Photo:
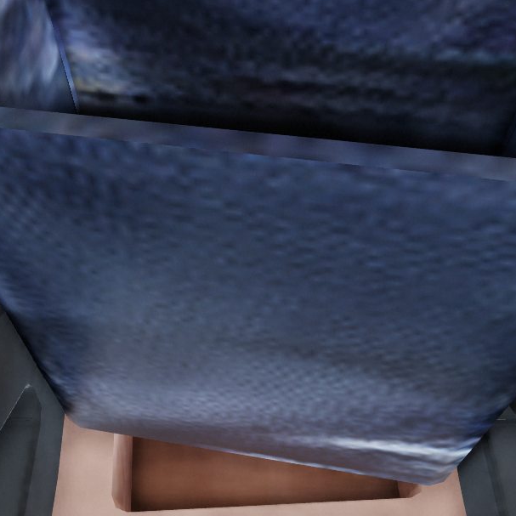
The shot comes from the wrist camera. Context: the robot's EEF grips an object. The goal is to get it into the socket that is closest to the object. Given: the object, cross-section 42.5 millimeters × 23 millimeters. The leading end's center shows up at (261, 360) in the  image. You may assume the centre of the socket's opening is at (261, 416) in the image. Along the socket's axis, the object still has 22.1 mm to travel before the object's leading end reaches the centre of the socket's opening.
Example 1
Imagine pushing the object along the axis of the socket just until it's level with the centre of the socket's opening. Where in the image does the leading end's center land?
(260, 414)
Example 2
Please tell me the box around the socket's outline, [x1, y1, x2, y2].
[110, 332, 427, 513]
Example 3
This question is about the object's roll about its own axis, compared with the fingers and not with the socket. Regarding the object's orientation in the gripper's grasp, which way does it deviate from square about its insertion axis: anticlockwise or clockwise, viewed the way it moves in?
Clockwise
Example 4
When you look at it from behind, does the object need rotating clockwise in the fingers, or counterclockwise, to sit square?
counterclockwise
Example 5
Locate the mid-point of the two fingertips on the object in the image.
(251, 274)
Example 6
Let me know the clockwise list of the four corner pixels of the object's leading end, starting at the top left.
(115, 257), (440, 300), (448, 492), (63, 427)
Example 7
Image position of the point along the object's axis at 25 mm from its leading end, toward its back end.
(266, 246)
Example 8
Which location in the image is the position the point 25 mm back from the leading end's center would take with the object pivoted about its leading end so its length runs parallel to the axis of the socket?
(263, 261)
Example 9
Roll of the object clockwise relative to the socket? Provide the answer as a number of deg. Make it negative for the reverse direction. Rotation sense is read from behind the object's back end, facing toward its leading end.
12
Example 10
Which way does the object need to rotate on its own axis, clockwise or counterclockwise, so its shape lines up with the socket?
Counterclockwise
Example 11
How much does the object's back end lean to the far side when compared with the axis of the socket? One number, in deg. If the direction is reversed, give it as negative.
3
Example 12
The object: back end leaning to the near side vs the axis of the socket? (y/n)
No
